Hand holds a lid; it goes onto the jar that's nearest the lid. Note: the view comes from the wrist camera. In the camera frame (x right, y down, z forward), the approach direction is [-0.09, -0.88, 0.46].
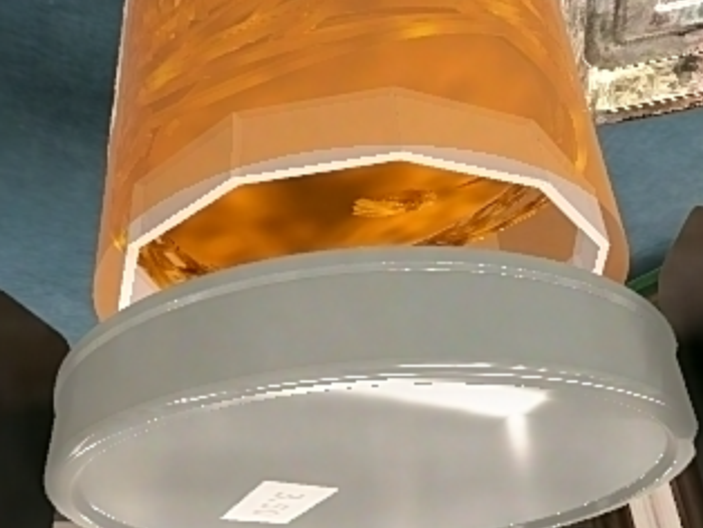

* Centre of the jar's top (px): (367, 311)
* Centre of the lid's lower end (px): (374, 411)
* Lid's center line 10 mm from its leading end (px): (378, 478)
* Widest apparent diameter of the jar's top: 490 px
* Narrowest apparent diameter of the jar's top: 237 px
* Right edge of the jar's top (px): (599, 291)
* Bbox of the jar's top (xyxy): [118, 156, 606, 397]
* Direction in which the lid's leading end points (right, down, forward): [-0.08, -0.87, 0.49]
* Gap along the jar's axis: 18.7 mm
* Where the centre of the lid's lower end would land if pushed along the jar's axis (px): (364, 300)
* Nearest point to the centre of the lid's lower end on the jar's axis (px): (377, 420)
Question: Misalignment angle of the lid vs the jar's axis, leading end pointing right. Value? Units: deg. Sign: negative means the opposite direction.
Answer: +1
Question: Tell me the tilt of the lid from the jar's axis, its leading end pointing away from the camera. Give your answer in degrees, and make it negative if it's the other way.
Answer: +2
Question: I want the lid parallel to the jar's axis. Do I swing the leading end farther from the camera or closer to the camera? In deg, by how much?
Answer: Closer, 2 deg
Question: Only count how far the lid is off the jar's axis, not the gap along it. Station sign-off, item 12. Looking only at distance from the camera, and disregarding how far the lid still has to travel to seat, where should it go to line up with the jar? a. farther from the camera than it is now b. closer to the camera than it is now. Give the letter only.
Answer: a
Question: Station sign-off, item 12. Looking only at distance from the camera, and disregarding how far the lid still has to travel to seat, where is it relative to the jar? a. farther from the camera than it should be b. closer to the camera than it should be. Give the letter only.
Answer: b
